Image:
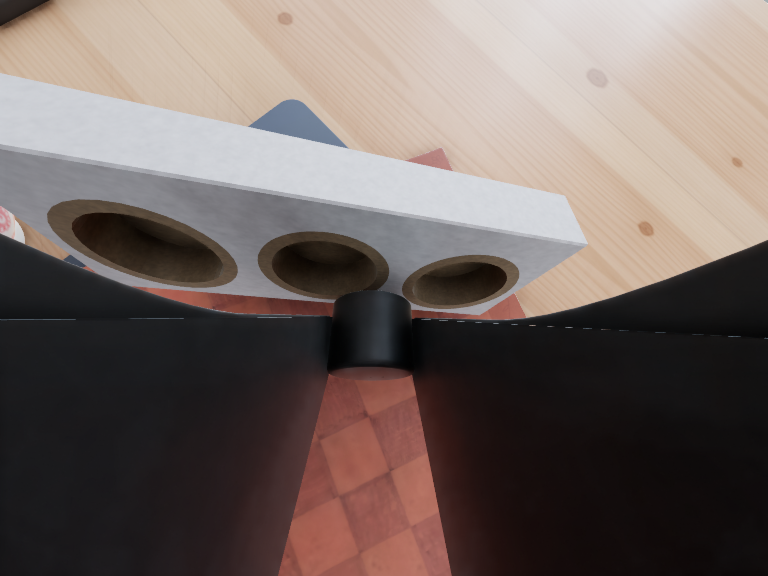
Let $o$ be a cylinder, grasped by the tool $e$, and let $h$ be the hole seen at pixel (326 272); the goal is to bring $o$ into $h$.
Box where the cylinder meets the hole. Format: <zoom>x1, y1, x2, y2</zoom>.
<zoom>280, 60, 620, 400</zoom>
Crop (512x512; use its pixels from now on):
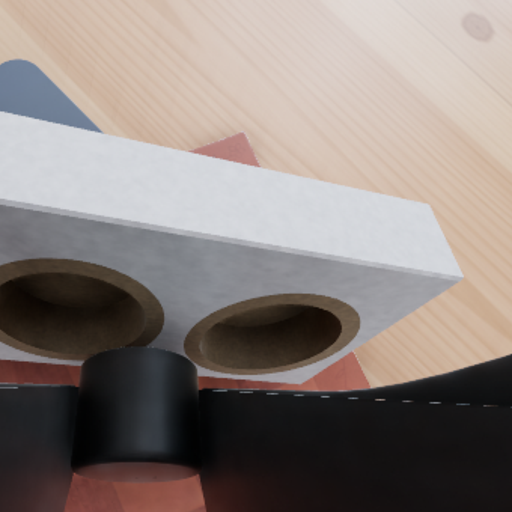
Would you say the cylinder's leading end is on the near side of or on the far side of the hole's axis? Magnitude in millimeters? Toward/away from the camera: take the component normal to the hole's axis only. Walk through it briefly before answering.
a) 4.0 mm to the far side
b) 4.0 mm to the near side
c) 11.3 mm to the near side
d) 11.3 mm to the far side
Leading end at (139, 372), hole at (69, 320)
Gap along the axis ≈ 7.2 mm
Pushed straight in, it lands at (139, 346)
Its miss has a component of 22.6 px to the far side
Scale that way ≈ 2.0 px/mm
Offset = 22.6 / 2.0 = 11.3 mm
Final answer: d
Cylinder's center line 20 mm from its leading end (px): (137, 454)
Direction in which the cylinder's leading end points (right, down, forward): [0.00, -0.88, 0.47]
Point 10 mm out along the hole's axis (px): (65, 360)
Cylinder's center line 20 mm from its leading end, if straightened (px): (138, 455)
